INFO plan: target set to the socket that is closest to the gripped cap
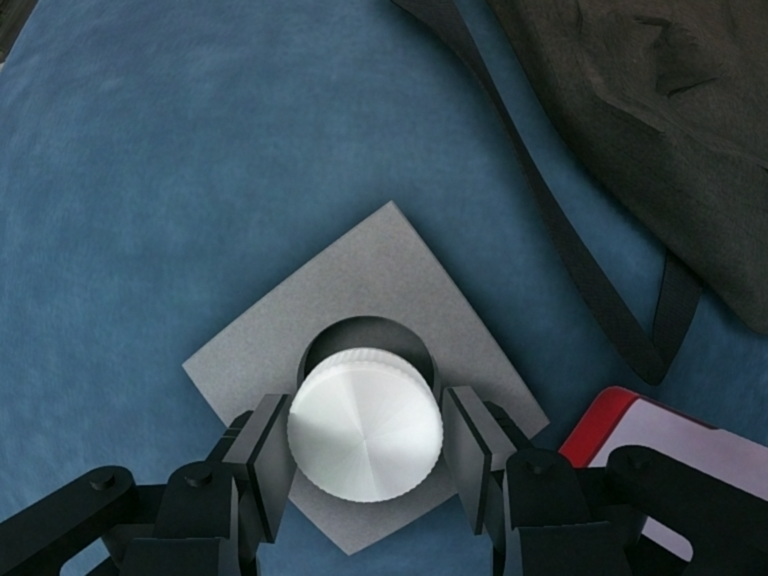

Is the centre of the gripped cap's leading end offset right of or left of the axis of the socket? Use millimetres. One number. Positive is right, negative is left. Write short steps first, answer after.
Leading end at (366, 414), socket at (368, 388)
Gap along the axis ≈ 2.9 mm
Pushed straight in, it lands at (366, 410)
Its miss has a component of 0.7 px left
Scale that way ≈ 3.3 px/mm
Offset = 0.7 / 3.3 = 0.2 mm
Final answer: -0.2
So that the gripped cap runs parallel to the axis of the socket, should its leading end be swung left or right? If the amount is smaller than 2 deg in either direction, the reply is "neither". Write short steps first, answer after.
Leading end at (366, 414)
10 mm back along its center line: (365, 426)
If it were straight, that would be at (365, 426)
The difference has a component of 0.5 px right
At about 3.69 px/mm, that's 0.5 / 3.69 = 0.1 mm
Its back end leans asin(0.1 / 10) = 1° that way, so its leading end points left
Final answer: neither
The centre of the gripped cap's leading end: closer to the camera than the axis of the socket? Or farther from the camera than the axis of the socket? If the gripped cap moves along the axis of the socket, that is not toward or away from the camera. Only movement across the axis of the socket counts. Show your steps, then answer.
Leading end at (366, 414), socket at (368, 388)
Gap along the axis ≈ 2.9 mm
Pushed straight in, it lands at (366, 410)
Its miss has a component of 22.5 px farther from the camera
Scale that way ≈ 3.09 px/mm
Offset = 22.5 / 3.09 = 7.3 mm
Final answer: farther
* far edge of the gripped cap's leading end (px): (362, 473)
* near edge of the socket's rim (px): (372, 315)
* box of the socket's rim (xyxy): [297, 315, 440, 453]
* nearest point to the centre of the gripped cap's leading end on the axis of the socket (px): (368, 391)
